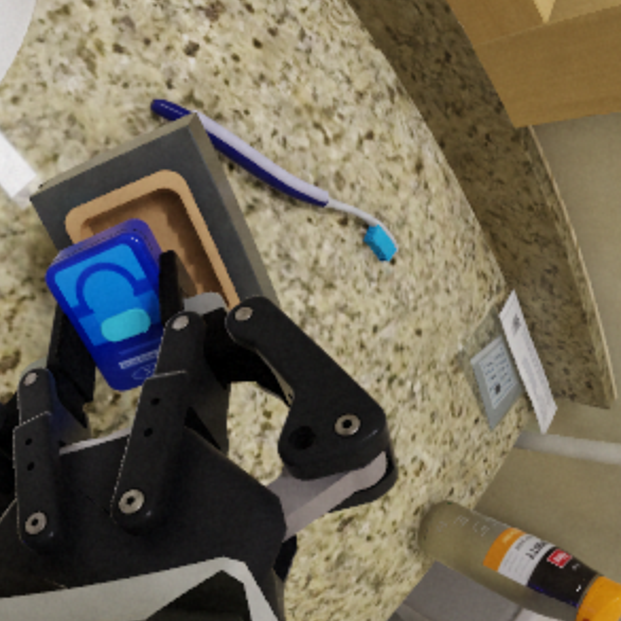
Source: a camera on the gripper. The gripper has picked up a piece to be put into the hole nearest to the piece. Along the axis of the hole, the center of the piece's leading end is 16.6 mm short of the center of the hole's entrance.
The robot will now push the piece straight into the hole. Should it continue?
Not yet. Swing the piece's back end 3° left, pivoting on its leading end. Shift the piece 5 mm right and 5 mm to the near side. Then guide it straight in.
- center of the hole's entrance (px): (156, 271)
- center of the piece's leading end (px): (131, 296)
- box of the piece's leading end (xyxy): [52, 212, 208, 369]
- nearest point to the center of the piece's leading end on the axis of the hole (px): (149, 290)
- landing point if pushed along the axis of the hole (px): (140, 277)
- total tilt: 3°
